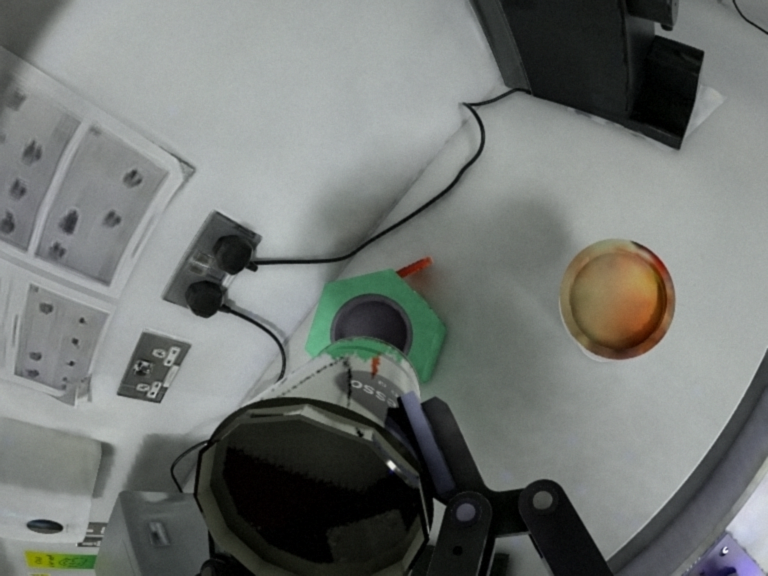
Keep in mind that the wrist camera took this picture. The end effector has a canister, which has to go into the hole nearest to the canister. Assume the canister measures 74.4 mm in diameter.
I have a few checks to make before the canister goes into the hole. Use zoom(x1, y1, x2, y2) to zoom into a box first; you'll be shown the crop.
zoom(210, 190, 550, 530)
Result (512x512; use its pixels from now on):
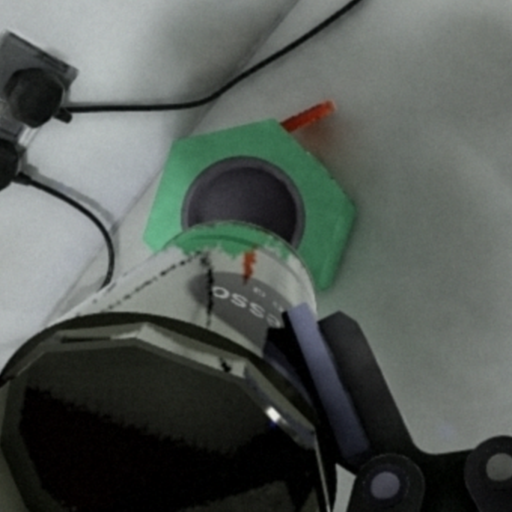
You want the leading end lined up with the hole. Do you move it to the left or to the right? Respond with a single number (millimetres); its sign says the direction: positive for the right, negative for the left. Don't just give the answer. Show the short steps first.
Leading end at [228, 306], hole at [242, 218]
Gap along the axis ≈ 145.5 mm
Pushed straight in, it lands at [248, 266]
Its miss has a component of 5.4 px to the right
Scale that way ≈ 1.43 px/mm
Offset = 5.4 / 1.43 = 3.8 mm
Final answer: -3.8
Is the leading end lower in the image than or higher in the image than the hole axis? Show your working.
Leading end at [228, 306], hole at [242, 218]
Gap along the axis ≈ 145.5 mm
Pushed straight in, it lands at [248, 266]
Its miss has a component of 48.3 px toward the bottom of the picture
Scale that way ≈ 1.42 px/mm
Offset = 48.3 / 1.42 = 34.0 mm
Final answer: lower
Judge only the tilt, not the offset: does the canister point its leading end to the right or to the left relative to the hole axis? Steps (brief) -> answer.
Leading end at [228, 306]
50 mm back along its center line: [208, 350]
If it were straight, that would be at [213, 336]
The difference has a component of 5.3 px to the left
At about 3.06 px/mm, that's 5.3 / 3.06 = 1.7 mm
Its rear end leans asin(1.7 / 50) = 2° that way, so its leading end points to the right
Final answer: right
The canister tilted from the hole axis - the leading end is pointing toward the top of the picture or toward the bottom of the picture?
up
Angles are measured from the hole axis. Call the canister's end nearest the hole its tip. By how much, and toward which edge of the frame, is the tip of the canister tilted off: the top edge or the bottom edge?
6° toward the top edge
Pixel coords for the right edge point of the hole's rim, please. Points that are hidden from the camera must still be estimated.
[298, 218]
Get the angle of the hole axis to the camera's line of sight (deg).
4°
